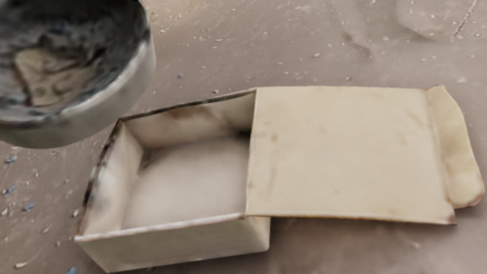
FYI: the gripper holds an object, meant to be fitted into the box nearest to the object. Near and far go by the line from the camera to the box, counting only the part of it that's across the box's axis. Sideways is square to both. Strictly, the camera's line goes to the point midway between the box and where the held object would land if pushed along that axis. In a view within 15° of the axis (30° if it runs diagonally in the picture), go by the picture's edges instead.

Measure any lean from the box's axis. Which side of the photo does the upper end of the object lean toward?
The right.
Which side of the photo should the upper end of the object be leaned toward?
The left.
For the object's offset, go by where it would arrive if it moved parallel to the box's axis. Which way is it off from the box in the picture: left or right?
Left
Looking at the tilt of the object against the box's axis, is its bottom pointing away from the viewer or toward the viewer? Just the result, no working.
Away
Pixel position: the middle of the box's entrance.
[174, 158]
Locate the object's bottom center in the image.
[64, 75]
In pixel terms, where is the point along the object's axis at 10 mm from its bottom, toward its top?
[48, 50]
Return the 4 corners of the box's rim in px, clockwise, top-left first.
[120, 118], [257, 89], [244, 212], [76, 239]
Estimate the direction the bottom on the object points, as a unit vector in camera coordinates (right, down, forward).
[0.05, 0.57, 0.82]
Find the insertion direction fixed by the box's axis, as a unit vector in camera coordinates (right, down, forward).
[0.29, 0.70, 0.65]
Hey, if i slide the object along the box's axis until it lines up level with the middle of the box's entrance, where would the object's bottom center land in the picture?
[134, 169]
